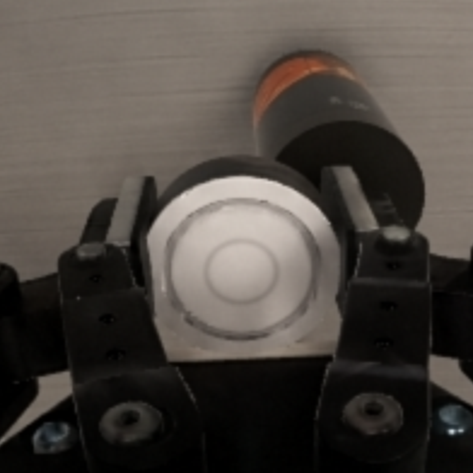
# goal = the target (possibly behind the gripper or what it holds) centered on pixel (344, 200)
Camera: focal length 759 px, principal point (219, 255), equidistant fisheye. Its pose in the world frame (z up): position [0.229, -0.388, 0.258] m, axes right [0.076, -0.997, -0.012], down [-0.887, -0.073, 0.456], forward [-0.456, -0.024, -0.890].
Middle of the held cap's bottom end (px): (241, 244)
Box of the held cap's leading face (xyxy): [146, 155, 334, 324]
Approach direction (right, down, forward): [0.01, -0.46, 0.89]
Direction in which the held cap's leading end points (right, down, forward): [0.02, -0.46, 0.89]
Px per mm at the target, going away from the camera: 3.8
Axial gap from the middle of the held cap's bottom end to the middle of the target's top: 22.6 mm
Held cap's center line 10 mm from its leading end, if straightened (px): (241, 266)
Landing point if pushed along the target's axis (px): (239, 202)
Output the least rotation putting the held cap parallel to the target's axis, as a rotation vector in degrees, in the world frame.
[0, 0, 0]
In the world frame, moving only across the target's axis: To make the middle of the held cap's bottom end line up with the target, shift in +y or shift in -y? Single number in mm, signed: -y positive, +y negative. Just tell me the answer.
+25.2
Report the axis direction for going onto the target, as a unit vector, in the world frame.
[0.00, 0.00, -1.00]
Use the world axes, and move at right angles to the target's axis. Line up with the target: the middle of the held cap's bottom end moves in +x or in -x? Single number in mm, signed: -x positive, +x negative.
-2.9
